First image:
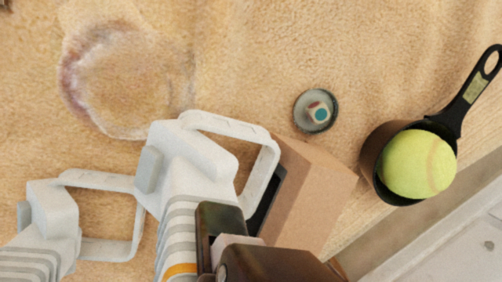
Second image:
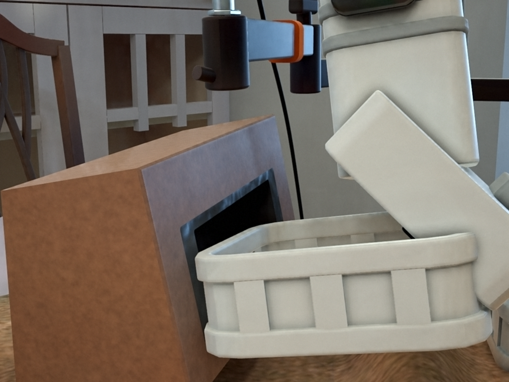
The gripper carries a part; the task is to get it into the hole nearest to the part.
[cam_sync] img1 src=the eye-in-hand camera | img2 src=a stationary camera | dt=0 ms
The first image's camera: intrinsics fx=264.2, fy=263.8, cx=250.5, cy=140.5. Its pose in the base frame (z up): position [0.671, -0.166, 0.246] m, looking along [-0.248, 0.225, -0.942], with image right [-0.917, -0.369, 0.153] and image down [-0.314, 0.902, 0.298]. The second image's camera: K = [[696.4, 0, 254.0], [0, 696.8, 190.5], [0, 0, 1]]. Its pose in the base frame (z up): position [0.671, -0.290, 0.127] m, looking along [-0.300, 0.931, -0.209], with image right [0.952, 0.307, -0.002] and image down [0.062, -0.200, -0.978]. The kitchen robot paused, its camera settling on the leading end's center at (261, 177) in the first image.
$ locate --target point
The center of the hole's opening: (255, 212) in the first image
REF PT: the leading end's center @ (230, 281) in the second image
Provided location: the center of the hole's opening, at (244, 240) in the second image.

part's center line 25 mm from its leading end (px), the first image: (233, 172)
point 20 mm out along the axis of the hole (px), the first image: (233, 209)
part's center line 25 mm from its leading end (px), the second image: (307, 275)
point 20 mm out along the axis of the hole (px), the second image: (298, 234)
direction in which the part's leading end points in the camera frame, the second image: [-0.95, 0.11, 0.28]
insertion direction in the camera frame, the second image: [-0.93, 0.13, 0.34]
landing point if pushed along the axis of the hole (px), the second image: (218, 282)
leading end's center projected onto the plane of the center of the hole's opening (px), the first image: (266, 178)

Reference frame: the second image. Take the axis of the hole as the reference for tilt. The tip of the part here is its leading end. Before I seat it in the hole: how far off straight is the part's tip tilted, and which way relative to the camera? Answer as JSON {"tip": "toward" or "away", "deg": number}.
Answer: {"tip": "toward", "deg": 3}

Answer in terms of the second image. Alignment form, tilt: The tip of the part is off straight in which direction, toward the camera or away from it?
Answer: The tip is off straight by 3° toward the camera.

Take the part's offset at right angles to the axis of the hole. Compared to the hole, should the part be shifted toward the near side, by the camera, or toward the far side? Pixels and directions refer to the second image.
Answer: Toward the far side, 27.3 mm.

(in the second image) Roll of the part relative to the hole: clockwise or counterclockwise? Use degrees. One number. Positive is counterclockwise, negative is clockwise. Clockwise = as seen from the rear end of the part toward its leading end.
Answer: -7

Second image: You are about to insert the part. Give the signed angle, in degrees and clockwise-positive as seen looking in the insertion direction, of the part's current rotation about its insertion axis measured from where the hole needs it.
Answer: +7°

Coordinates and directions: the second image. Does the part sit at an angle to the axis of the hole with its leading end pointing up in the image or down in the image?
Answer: up

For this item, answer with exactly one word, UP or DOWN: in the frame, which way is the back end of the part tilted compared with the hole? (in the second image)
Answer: DOWN
